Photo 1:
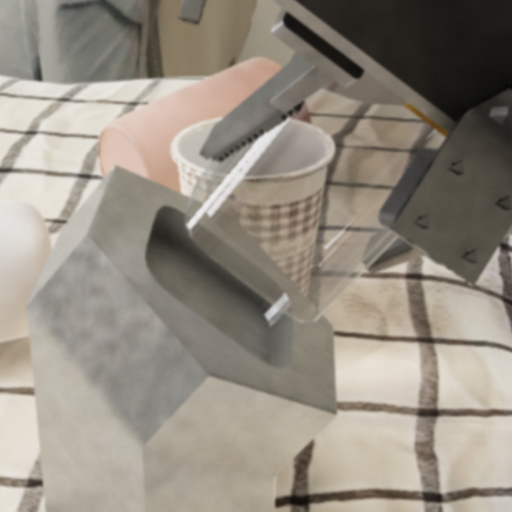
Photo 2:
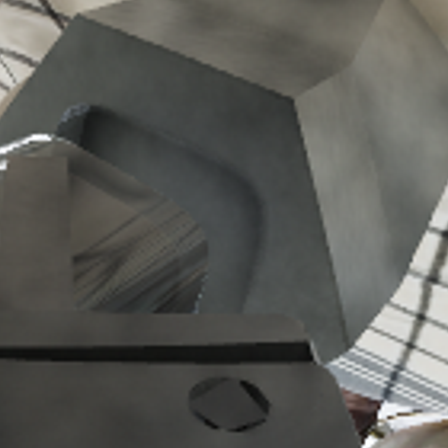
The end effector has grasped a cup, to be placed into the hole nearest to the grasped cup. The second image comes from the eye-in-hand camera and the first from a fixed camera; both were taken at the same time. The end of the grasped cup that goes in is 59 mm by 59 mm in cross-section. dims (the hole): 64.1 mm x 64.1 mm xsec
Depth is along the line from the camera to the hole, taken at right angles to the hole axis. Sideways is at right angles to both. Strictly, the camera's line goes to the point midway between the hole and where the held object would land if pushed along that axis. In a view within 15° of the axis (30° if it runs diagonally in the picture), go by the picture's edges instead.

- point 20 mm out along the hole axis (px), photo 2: (93, 273)
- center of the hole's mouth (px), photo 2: (140, 242)

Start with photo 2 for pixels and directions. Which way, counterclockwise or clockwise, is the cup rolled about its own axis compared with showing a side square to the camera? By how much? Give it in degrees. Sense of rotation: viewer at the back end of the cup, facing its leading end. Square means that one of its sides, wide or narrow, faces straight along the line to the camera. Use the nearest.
35° counterclockwise

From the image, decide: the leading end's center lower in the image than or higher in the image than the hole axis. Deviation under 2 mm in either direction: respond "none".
none
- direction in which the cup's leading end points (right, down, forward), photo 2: [0.62, -0.31, 0.72]
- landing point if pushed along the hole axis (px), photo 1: (223, 283)
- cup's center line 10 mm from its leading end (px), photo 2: (75, 281)
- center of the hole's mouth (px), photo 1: (222, 283)
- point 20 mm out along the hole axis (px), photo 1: (258, 244)
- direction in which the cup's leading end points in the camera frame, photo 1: [-0.63, 0.72, 0.29]
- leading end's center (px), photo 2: (101, 264)
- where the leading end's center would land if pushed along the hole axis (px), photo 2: (138, 240)

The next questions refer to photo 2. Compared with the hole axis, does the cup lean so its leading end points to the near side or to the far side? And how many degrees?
1° to the near side

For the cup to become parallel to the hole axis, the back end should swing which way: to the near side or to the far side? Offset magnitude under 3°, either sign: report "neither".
neither
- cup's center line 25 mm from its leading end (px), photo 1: (296, 201)
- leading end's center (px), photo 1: (251, 252)

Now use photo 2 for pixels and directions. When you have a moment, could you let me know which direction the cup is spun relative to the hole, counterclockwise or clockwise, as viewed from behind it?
Clockwise
